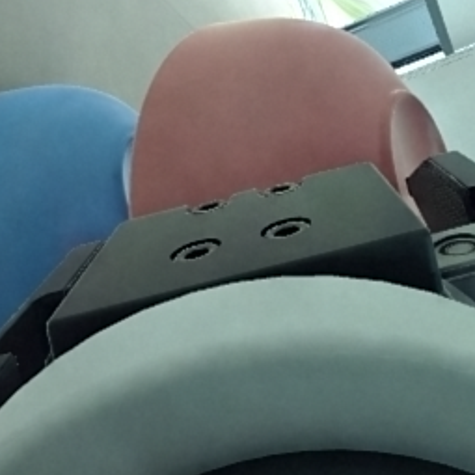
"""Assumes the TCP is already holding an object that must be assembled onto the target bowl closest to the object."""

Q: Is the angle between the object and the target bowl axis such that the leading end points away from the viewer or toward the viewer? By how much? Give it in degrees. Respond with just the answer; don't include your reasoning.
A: away, 16.2°

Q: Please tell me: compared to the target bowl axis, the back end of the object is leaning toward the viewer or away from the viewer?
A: toward

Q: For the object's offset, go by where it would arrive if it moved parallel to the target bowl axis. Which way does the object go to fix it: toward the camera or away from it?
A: Away from the camera, 25.1 mm.

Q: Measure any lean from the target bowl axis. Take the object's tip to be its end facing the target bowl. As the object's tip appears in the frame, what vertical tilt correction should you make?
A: Tip tilted down
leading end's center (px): (270, 204)
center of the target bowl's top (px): (158, 192)
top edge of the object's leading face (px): (226, 23)
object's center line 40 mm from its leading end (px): (374, 186)
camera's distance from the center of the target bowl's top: 25.6 cm
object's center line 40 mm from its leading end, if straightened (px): (377, 166)
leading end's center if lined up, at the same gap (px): (272, 149)
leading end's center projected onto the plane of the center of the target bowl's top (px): (141, 251)
